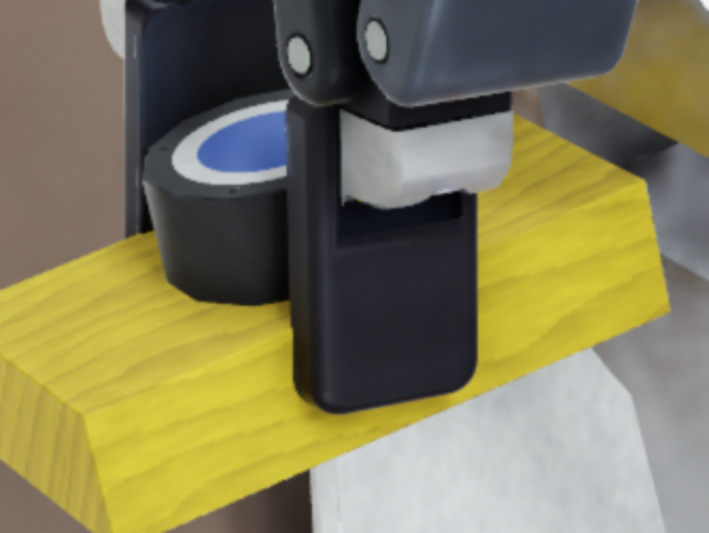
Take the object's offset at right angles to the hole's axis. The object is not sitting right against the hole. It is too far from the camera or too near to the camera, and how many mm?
Too far from the camera, by 6 mm.
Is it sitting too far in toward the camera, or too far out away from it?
Too far out away from it
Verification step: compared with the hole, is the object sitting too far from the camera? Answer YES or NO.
YES
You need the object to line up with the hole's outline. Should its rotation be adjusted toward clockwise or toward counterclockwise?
It should be adjusted toward clockwise.
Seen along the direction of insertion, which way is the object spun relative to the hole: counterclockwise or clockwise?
It's spun counterclockwise.
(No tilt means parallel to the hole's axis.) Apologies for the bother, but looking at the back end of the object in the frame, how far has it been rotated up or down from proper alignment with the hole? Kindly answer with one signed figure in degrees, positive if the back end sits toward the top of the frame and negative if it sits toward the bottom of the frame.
+2°
